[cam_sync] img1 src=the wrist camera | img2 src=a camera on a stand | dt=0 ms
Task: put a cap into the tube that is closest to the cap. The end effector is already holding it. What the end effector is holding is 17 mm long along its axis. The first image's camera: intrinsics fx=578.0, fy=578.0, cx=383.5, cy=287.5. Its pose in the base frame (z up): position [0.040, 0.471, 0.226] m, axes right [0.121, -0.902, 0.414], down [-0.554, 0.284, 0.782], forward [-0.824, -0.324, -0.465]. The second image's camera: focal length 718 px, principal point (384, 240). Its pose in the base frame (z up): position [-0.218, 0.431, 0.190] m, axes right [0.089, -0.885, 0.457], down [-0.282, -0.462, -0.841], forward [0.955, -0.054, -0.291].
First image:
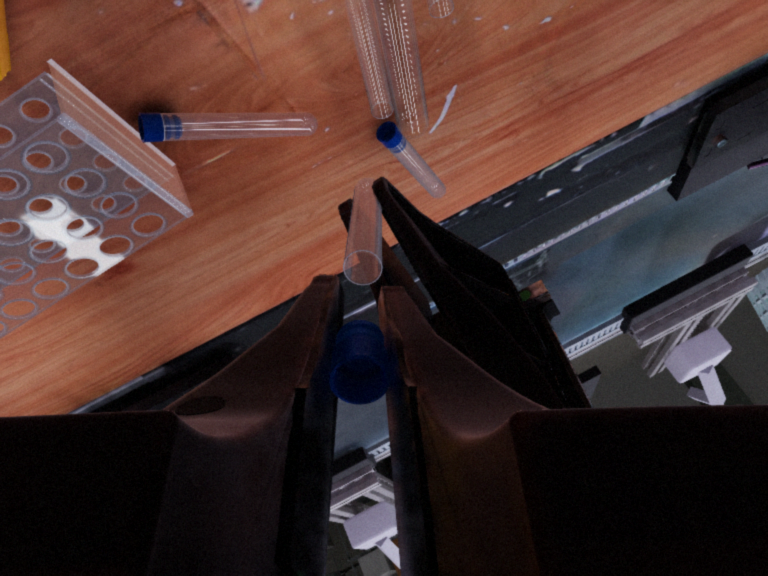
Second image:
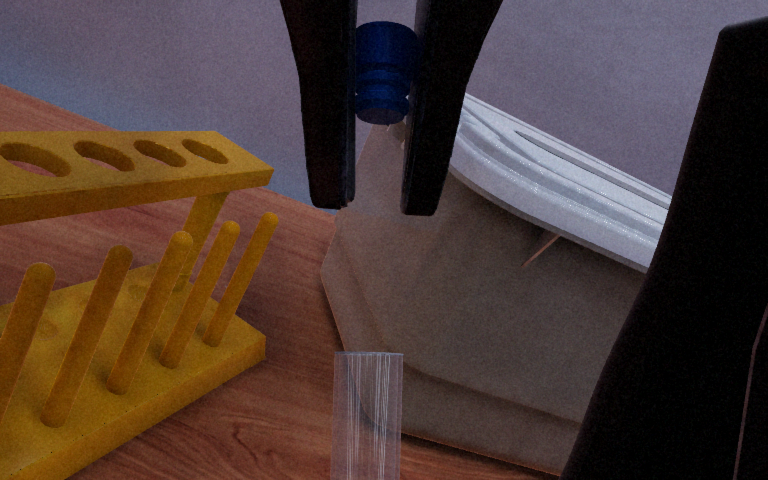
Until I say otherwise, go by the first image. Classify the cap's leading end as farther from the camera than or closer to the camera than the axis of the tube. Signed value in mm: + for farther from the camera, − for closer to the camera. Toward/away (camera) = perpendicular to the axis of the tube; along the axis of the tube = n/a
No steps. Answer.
-4.9

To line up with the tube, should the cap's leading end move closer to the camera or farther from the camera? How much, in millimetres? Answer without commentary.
4.9 mm farther

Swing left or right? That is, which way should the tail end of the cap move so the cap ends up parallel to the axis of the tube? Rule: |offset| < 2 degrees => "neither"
neither

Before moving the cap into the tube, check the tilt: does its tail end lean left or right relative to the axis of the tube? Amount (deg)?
2 degrees right
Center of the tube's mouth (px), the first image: (362, 268)
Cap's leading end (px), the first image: (360, 336)
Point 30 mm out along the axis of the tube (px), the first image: (359, 319)
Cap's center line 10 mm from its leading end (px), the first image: (359, 361)
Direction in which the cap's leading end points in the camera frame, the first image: [-0.03, -0.48, 0.88]
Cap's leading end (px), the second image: (380, 116)
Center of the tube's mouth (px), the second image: (368, 353)
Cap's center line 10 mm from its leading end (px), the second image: (383, 68)
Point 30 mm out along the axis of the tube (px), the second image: (374, 187)
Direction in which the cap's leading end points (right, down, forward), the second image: [-0.05, 0.98, -0.19]
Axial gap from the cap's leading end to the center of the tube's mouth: 45.5 mm
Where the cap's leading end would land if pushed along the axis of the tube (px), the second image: (373, 354)
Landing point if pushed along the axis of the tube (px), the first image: (365, 253)

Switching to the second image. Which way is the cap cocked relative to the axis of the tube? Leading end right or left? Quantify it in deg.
2 degrees left

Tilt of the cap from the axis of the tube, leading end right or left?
Left

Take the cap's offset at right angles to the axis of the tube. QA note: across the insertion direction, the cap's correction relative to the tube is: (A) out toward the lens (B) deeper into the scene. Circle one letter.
A

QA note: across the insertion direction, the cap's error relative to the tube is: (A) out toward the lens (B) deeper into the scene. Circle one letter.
B
